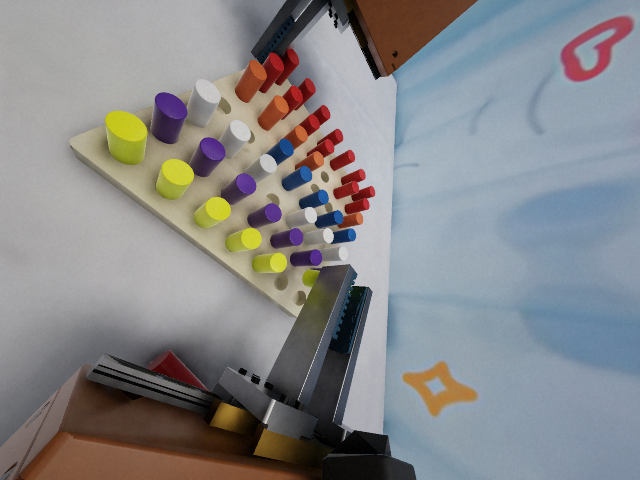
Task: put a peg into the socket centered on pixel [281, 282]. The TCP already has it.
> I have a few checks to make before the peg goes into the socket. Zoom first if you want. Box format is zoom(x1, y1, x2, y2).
zoom(260, 220, 360, 320)
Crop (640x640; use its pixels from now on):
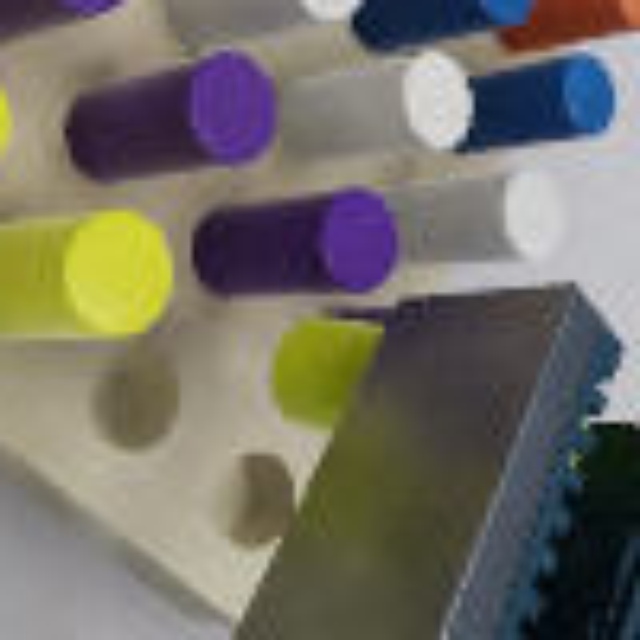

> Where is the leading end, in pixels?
(314, 372)

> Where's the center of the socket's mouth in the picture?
(138, 399)

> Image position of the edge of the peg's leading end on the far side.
(358, 374)

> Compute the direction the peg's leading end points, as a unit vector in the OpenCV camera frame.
[-0.64, 0.02, 0.77]

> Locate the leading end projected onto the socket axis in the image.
(262, 406)

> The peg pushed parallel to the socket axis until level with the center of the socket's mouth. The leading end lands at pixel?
(190, 369)

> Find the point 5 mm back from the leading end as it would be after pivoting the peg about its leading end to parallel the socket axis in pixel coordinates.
(341, 372)

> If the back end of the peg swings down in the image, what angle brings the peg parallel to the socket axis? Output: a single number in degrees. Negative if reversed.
-7

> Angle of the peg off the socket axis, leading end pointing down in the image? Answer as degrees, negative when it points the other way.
-7

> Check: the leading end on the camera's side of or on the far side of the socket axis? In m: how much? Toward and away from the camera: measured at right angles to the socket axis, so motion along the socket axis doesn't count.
0.0083 m to the far side

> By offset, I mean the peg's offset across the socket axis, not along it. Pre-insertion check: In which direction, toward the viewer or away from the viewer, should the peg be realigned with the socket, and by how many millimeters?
Toward the viewer, 8.3 mm

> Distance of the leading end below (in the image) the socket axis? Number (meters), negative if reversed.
-0.0044
